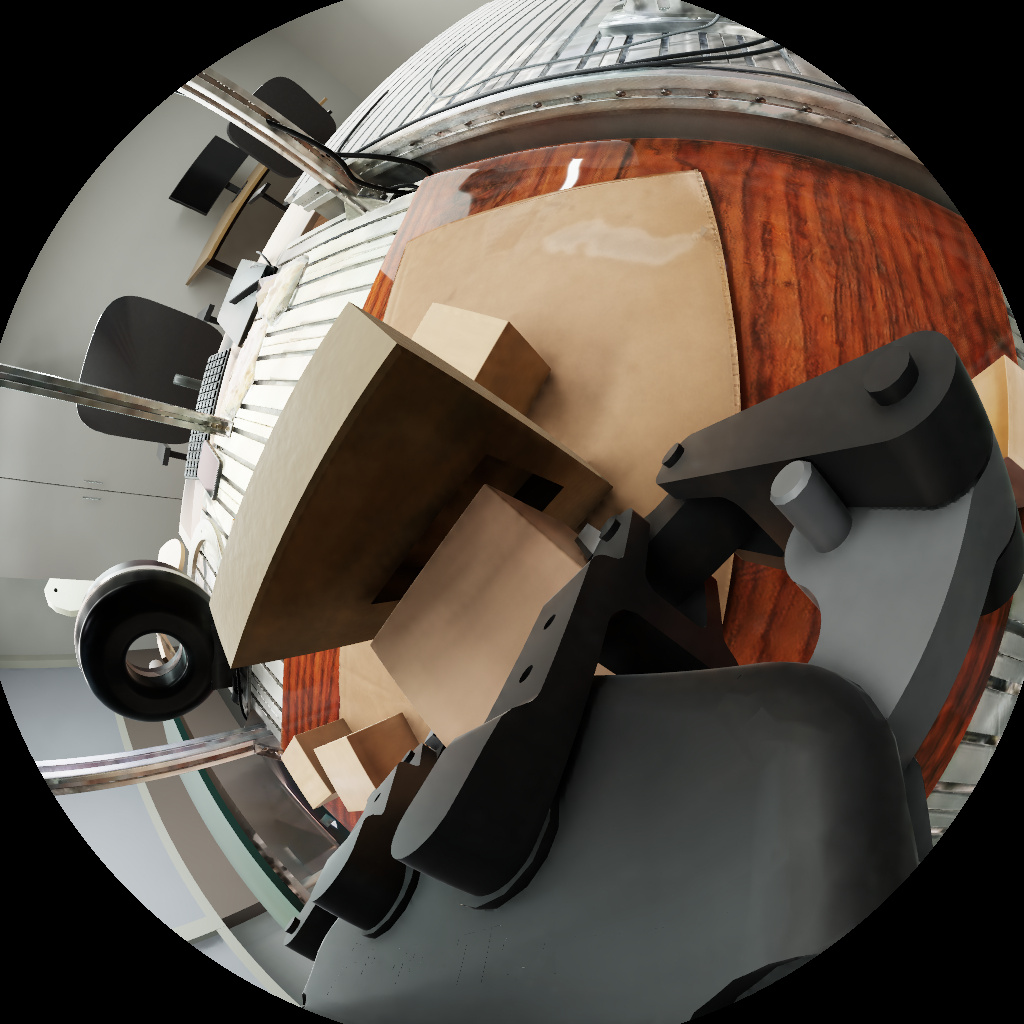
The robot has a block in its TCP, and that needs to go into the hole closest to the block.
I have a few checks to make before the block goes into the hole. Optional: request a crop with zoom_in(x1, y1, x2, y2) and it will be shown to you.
zoom_in(210, 360, 600, 750)
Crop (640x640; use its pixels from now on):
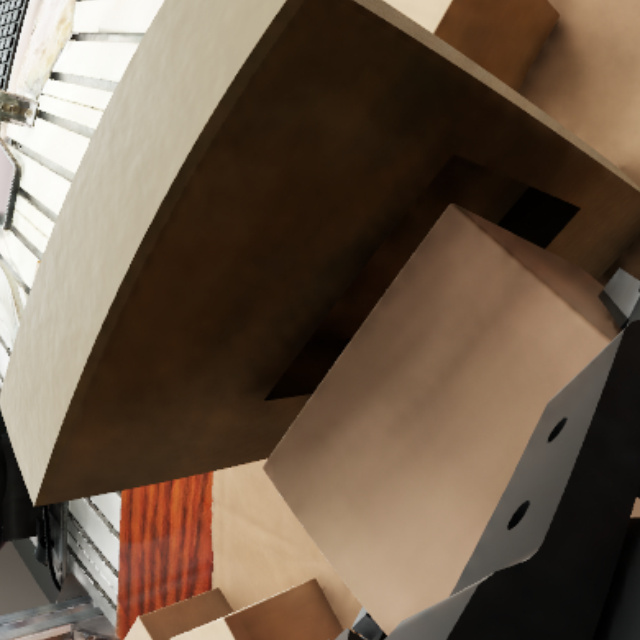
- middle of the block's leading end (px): [440, 356]
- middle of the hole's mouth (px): [440, 294]
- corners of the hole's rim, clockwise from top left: [453, 153], [581, 208], [433, 373], [263, 401]
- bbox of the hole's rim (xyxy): [263, 153, 581, 401]
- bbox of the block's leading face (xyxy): [260, 200, 579, 467]
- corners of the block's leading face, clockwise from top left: [449, 200], [579, 266], [436, 444], [260, 467]
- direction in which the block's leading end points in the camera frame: [-0.67, -0.58, 0.46]
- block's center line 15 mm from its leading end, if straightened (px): [487, 412]
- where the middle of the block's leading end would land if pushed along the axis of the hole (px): [409, 317]
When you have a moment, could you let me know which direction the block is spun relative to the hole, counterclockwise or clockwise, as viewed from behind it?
Clockwise
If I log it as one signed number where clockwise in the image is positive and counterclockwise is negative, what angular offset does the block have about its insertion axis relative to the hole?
5°
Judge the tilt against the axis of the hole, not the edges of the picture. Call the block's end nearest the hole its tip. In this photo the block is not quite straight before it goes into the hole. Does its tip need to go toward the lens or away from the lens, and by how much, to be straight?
Toward the lens, 6°
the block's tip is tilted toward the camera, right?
no
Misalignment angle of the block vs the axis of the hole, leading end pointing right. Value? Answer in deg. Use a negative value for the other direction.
-4
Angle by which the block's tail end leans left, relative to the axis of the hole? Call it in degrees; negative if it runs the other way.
-4
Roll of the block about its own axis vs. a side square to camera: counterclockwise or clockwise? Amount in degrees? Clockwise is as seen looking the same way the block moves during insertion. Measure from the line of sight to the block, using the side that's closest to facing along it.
counterclockwise, 21°
